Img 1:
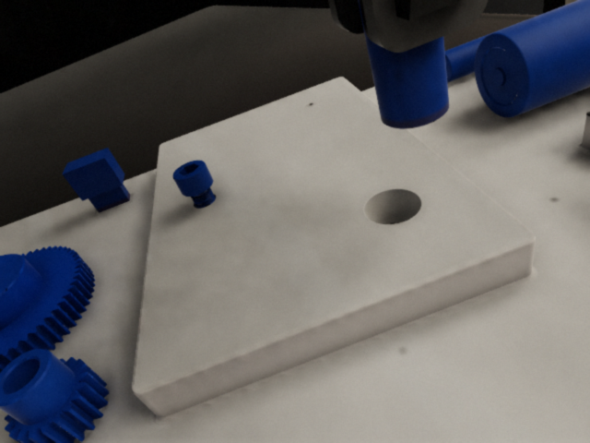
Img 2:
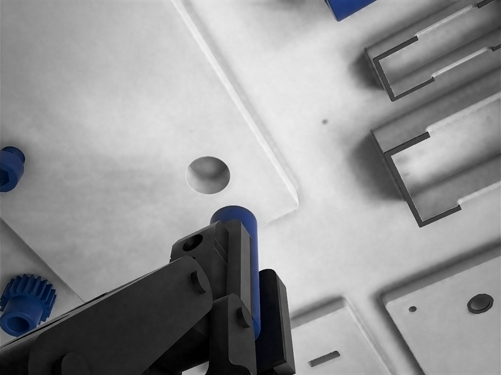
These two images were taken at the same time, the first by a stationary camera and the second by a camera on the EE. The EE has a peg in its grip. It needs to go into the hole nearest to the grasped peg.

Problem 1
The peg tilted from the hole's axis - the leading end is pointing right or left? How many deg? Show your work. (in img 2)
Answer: Leading end at [233, 224]
10 mm back along its center line: [233, 242]
If it were straight, that would be at [233, 242]
The difference has a component of 0.9 px left
At about 3.07 px/mm, that's 0.9 / 3.07 = 0.3 mm
Its back end leans asin(0.3 / 10) = 2° that way, so its leading end points right
So: Right, 2°

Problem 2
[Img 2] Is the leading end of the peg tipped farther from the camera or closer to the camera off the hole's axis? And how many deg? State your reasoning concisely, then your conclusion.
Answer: If it were straight, the peg would be seen about 35° from end-on
It's seen about 35° from end-on
Its back end leans 35 - 35 = 0°
So: 0°
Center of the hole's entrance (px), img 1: [392, 205]
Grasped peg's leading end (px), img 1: [414, 113]
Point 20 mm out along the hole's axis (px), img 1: [382, 148]
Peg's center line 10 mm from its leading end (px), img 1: [408, 73]
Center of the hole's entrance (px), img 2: [207, 175]
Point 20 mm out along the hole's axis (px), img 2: [206, 204]
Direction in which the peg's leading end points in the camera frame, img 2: [-0.01, -0.52, 0.85]
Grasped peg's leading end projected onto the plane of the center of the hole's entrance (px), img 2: [232, 179]
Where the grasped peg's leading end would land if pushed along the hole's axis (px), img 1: [424, 207]

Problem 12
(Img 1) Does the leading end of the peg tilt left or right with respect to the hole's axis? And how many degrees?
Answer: Right, 2°

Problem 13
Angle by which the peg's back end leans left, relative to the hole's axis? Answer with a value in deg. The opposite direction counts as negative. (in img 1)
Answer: 2
